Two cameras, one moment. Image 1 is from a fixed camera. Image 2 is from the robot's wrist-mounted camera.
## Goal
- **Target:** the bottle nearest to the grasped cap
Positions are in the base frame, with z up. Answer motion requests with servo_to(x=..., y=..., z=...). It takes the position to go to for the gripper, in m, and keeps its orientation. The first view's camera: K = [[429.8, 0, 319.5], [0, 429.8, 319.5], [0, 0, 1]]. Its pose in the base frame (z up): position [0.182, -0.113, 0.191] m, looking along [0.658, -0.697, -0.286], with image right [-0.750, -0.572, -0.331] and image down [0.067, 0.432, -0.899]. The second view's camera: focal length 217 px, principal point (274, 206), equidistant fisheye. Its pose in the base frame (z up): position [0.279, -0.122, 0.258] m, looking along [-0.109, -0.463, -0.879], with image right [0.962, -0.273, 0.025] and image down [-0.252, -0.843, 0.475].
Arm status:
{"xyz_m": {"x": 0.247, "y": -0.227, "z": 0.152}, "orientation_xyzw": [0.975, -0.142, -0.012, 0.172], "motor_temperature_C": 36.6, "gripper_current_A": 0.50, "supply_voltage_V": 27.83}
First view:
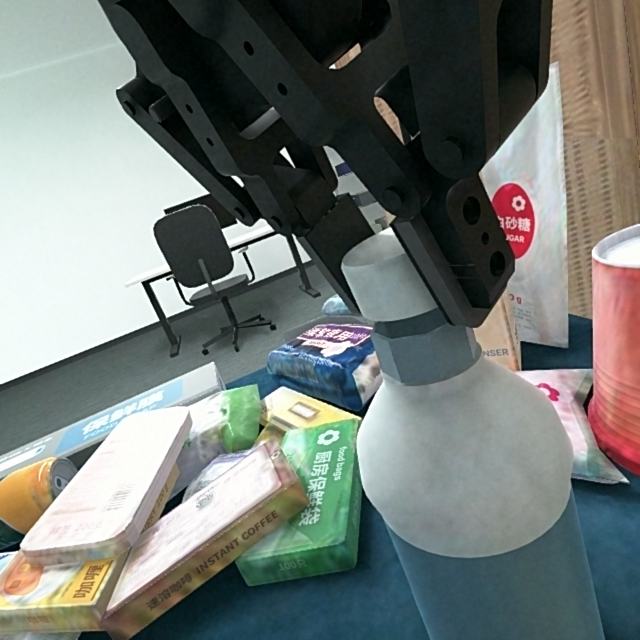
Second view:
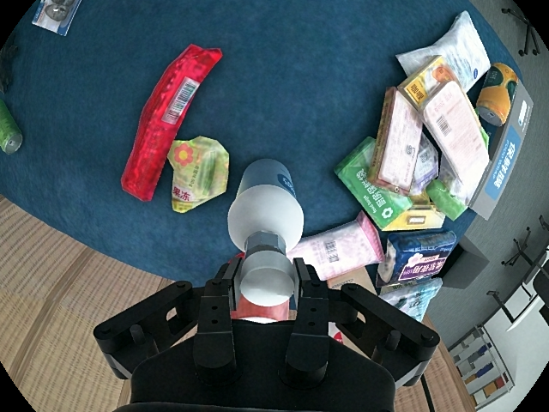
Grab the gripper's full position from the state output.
{"x": 0.247, "y": -0.227, "z": 0.152}

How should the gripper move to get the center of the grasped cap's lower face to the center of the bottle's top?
servo_to(x=0.246, y=-0.222, z=0.145)
